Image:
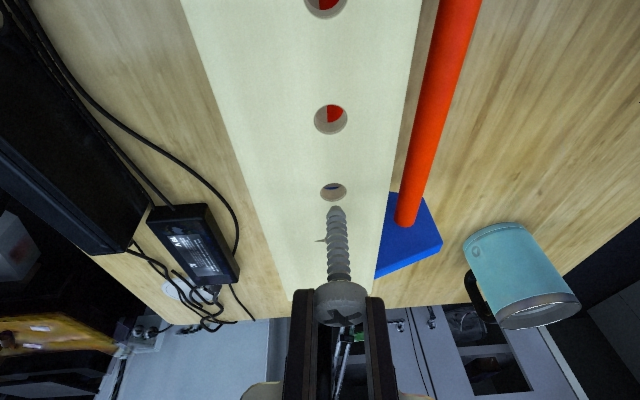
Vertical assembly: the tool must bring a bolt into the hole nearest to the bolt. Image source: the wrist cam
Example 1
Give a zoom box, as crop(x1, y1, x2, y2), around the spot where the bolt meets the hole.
crop(270, 140, 400, 270)
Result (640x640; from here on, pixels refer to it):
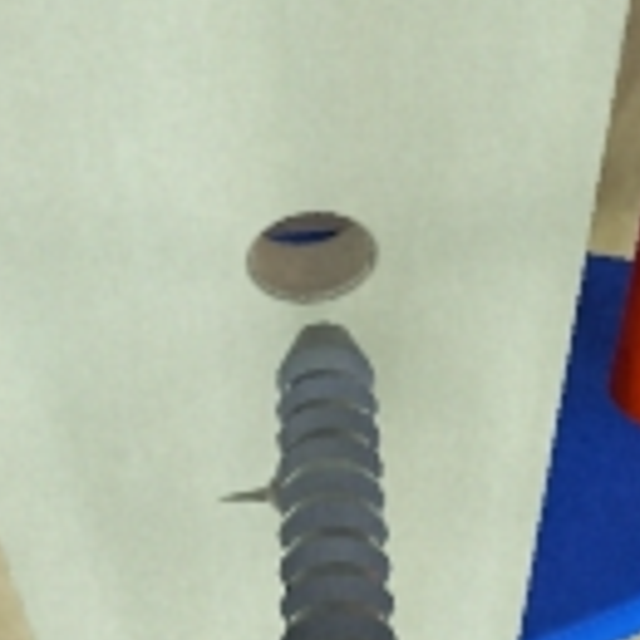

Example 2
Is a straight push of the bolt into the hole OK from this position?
Not yet. Swing the bolt's back end 4° right and 3° farther from the camera, pivoting on its leading end. Then slide it straight in.

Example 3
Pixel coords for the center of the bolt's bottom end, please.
[323, 342]

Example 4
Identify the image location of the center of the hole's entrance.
[311, 259]

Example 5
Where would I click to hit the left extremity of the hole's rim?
[251, 268]

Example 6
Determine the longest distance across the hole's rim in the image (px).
122

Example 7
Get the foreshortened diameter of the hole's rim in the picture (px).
84

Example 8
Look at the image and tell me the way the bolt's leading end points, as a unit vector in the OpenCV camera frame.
[0.00, -0.70, 0.71]

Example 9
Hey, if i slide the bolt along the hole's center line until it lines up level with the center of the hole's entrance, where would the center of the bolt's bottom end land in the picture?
[311, 257]

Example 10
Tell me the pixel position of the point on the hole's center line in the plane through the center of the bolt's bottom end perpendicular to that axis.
[323, 344]

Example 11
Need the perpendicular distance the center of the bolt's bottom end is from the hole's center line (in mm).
0.3
